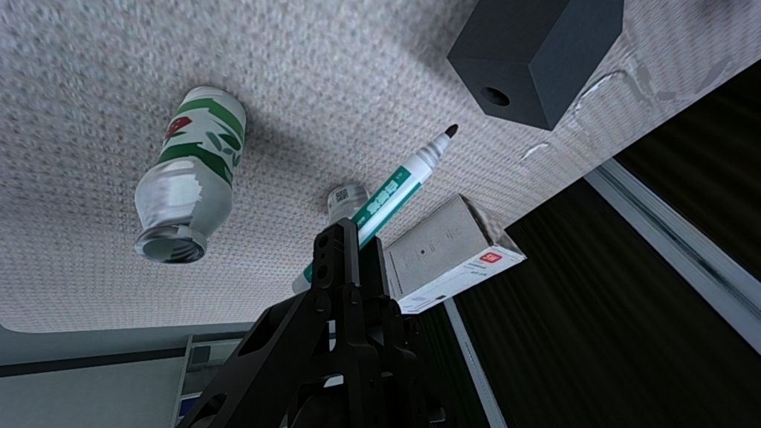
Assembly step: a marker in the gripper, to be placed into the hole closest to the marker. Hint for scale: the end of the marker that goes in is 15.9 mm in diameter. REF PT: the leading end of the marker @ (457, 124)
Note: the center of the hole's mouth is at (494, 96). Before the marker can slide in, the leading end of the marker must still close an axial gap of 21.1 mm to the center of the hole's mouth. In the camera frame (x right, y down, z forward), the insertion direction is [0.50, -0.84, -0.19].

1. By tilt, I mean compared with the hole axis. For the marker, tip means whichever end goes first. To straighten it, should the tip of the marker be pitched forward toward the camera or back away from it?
The tip should be pitched forward toward the camera.
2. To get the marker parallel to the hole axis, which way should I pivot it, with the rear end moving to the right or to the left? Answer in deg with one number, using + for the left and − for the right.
-12
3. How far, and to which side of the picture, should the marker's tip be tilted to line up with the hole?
12° to the left
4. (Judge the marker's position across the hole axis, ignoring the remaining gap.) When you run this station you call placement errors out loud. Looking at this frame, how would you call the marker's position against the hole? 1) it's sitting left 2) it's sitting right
1
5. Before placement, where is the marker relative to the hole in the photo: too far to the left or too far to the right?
It's too far to the left.
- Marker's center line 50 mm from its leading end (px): (393, 194)
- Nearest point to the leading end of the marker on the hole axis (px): (471, 133)
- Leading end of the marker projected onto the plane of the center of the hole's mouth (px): (480, 87)
